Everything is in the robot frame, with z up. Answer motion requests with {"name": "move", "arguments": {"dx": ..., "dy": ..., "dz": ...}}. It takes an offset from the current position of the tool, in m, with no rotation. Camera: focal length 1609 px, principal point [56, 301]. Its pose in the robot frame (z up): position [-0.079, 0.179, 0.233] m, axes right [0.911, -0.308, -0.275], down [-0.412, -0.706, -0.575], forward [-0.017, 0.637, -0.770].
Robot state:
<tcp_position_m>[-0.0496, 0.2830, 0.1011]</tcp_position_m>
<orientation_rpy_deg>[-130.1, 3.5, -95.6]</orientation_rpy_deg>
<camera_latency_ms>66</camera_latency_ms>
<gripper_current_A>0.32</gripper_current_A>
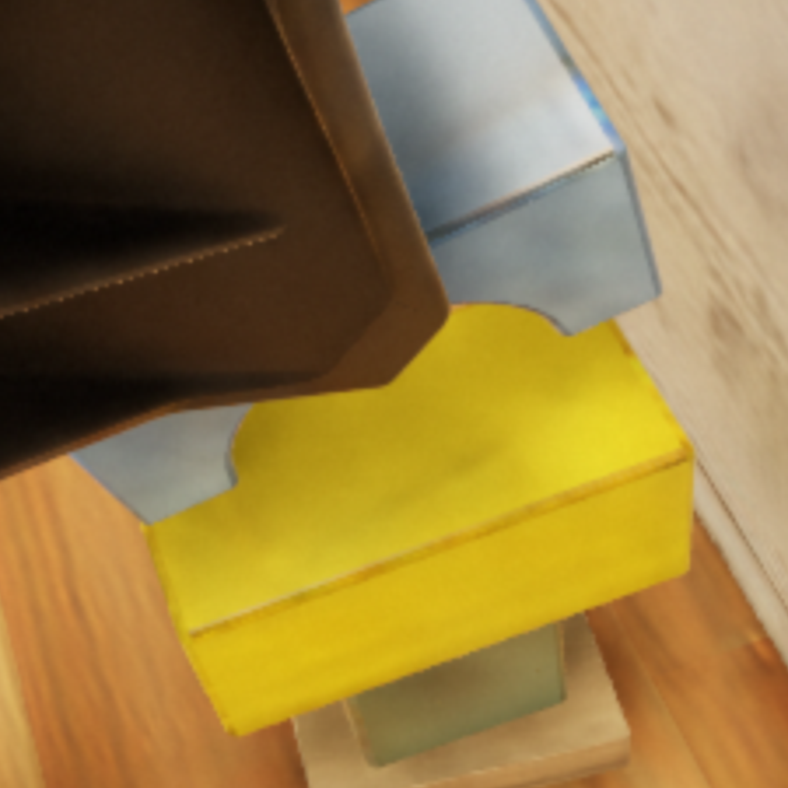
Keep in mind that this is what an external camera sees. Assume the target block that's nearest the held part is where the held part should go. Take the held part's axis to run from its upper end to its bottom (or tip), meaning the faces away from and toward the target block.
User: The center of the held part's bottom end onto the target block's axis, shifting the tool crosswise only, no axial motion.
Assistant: {"name": "move", "arguments": {"dx": -0.0018, "dy": -0.0100, "dz": 0.0000}}
